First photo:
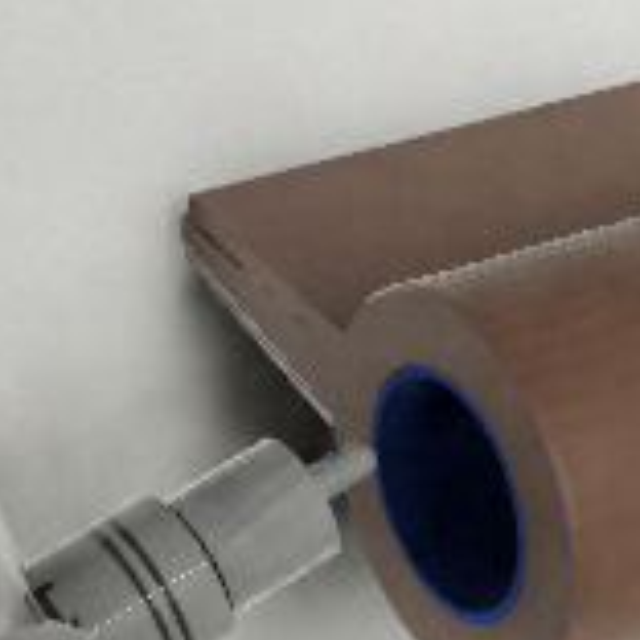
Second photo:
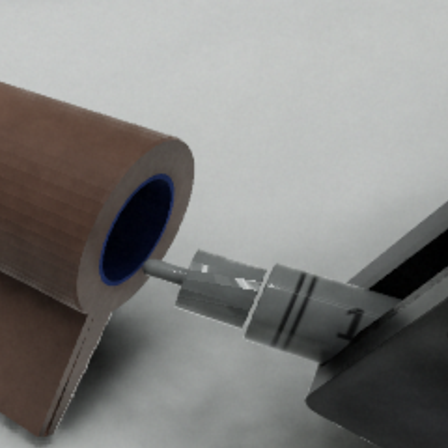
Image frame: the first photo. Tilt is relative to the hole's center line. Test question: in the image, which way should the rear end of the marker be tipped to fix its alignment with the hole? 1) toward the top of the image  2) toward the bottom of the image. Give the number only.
1
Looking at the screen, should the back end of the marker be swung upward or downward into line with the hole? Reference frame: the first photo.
upward
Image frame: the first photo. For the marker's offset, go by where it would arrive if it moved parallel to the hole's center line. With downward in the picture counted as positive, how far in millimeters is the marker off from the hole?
-4.6 mm
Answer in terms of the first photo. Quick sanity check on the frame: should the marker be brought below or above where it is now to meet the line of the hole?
Below
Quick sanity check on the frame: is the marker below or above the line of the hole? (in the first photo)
Above
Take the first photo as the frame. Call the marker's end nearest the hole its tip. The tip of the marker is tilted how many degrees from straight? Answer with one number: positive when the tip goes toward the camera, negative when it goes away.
+8.4°
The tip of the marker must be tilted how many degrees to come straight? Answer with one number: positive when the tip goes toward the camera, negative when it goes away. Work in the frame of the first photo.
-8.4°
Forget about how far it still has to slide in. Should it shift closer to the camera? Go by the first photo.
Yes
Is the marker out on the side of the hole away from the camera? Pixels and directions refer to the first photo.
Yes
